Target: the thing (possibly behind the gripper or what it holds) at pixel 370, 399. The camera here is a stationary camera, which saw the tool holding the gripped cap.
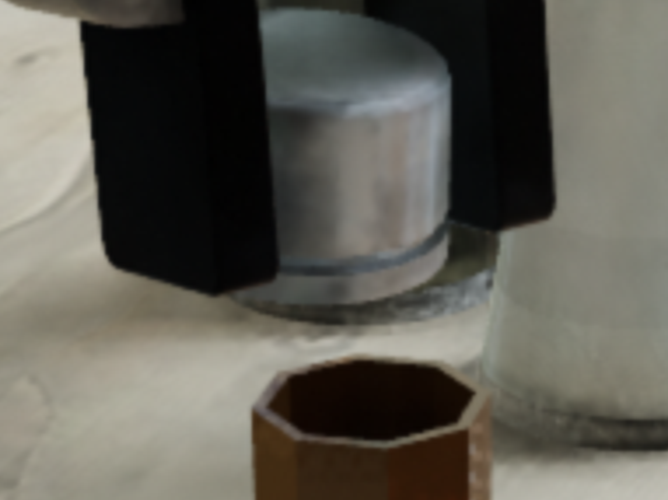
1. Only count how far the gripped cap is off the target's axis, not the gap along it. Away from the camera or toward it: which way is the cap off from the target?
away
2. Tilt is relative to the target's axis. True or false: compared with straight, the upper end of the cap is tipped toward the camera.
True
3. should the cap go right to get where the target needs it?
yes
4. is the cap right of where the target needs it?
no
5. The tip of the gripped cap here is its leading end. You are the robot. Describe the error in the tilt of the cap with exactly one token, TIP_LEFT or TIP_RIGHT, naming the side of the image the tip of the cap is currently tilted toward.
TIP_LEFT
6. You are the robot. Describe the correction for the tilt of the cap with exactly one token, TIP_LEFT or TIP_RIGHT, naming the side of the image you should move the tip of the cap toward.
TIP_RIGHT
